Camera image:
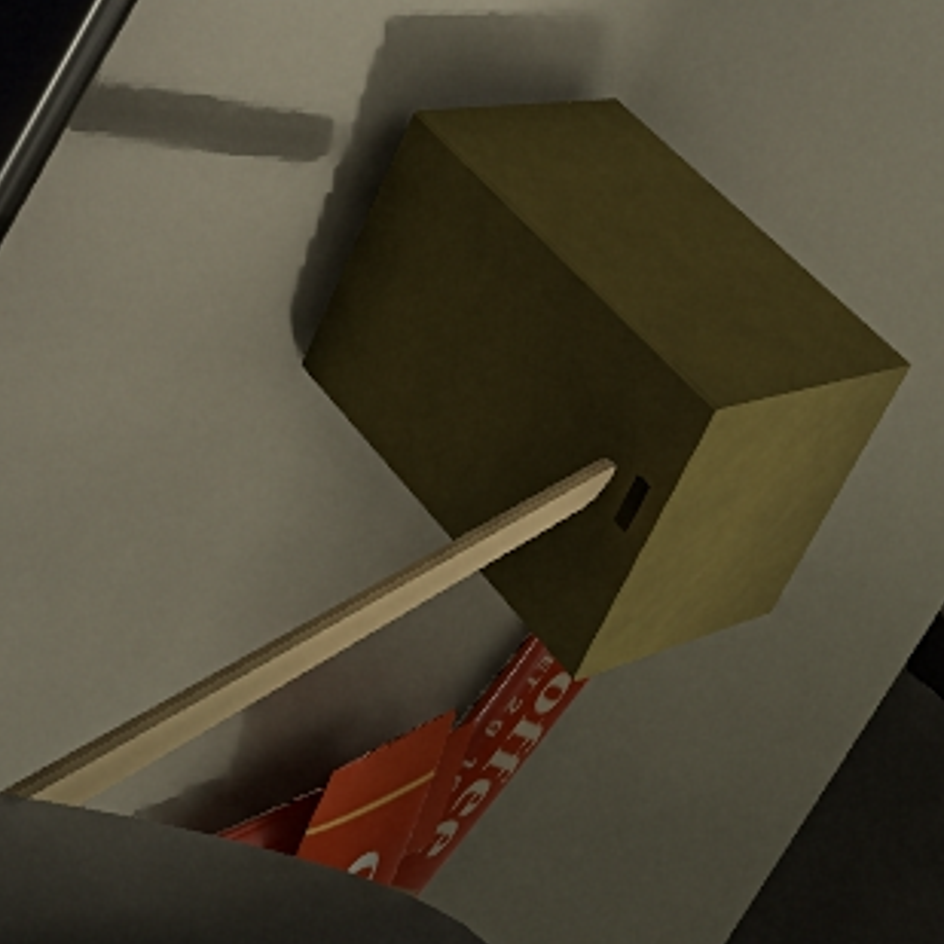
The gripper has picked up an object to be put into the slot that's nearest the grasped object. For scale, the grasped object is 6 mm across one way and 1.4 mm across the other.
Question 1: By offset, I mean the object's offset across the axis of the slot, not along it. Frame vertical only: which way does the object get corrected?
Toward the bottom
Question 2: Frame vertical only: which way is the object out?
Toward the top
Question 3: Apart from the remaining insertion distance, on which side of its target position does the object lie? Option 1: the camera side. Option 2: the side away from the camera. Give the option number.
2
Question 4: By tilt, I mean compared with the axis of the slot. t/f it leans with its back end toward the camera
true
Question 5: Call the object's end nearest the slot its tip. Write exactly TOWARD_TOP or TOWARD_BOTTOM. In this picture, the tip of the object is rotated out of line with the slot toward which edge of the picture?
TOWARD_TOP
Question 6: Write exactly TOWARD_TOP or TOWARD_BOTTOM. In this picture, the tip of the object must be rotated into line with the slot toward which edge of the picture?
TOWARD_BOTTOM
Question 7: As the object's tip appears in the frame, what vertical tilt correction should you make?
Tip tilted down
